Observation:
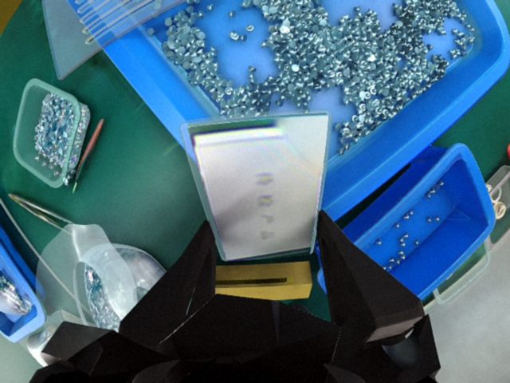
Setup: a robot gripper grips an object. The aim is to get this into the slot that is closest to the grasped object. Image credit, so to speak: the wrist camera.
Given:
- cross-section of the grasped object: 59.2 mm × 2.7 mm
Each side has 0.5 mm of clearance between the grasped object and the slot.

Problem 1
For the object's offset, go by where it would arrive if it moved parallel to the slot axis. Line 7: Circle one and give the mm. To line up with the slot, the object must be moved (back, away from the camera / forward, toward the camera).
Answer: Forward, toward the camera, 1.8 mm

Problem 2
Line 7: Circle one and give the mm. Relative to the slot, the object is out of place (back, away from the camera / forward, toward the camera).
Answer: Back, away from the camera, 1.8 mm

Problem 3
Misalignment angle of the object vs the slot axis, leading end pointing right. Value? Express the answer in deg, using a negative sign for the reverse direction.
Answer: 0

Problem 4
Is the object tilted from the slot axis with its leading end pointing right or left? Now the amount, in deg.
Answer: 0°

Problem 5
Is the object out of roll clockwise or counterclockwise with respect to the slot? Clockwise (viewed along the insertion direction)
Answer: Counterclockwise

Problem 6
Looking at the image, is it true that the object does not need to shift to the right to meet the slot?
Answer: Yes

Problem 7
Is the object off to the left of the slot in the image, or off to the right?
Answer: It's off to the right.

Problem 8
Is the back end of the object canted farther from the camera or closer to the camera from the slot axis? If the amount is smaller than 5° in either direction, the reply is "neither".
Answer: neither

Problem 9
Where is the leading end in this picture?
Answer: (267, 257)

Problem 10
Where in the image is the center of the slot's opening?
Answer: (245, 281)

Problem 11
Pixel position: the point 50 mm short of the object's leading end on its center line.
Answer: (263, 206)

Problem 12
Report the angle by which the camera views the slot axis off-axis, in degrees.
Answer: 24°

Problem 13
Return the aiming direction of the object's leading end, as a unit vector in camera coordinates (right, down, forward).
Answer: [0.08, 0.70, 0.71]

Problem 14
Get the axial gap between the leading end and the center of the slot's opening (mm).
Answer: 28.0 mm

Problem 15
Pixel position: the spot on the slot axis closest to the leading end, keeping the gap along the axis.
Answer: (240, 264)

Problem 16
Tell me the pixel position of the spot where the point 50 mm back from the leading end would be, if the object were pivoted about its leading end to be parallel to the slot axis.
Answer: (262, 208)

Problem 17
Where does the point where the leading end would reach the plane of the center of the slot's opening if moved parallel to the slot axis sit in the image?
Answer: (269, 275)

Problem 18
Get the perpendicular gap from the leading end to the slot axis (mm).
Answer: 17.8 mm

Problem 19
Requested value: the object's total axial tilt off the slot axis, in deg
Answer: 2°
